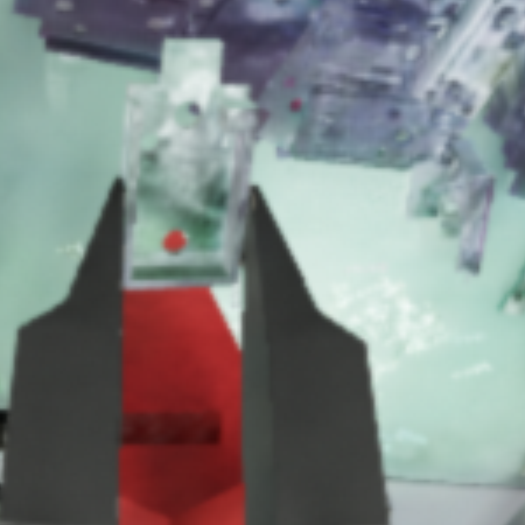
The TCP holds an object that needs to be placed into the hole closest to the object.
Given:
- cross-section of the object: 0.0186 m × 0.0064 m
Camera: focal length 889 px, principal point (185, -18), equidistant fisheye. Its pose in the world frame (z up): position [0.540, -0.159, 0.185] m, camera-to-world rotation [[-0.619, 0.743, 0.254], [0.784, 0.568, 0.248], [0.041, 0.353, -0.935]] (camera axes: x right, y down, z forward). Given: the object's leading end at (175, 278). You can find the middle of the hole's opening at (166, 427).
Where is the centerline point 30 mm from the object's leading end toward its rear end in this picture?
(192, 95)
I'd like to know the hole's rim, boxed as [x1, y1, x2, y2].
[108, 410, 225, 444]
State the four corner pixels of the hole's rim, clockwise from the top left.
(109, 411), (221, 410), (225, 443), (108, 444)
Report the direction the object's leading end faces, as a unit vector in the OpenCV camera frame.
[-0.09, 0.99, 0.14]
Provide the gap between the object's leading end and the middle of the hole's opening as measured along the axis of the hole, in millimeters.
32.6 mm
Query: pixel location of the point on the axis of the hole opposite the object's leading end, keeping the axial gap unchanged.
(169, 291)
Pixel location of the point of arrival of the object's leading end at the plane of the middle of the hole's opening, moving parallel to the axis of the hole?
(171, 415)
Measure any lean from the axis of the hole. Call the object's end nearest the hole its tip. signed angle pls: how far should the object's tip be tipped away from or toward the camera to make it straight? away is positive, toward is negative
+12°
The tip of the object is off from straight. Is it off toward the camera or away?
toward
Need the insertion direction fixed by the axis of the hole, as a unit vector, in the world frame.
[0.80, 0.60, 0.00]
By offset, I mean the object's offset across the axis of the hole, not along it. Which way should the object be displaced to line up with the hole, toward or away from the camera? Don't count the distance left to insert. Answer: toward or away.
toward
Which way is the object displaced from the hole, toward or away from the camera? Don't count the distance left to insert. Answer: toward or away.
away
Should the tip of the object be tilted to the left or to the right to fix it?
The tip should be tilted to the right.
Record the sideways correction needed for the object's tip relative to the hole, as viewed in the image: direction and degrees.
Right, 3°
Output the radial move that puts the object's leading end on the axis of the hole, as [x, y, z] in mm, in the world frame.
[0.6, -0.9, 3.1]
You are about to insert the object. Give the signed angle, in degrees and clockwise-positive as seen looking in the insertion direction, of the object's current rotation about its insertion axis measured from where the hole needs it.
-10°
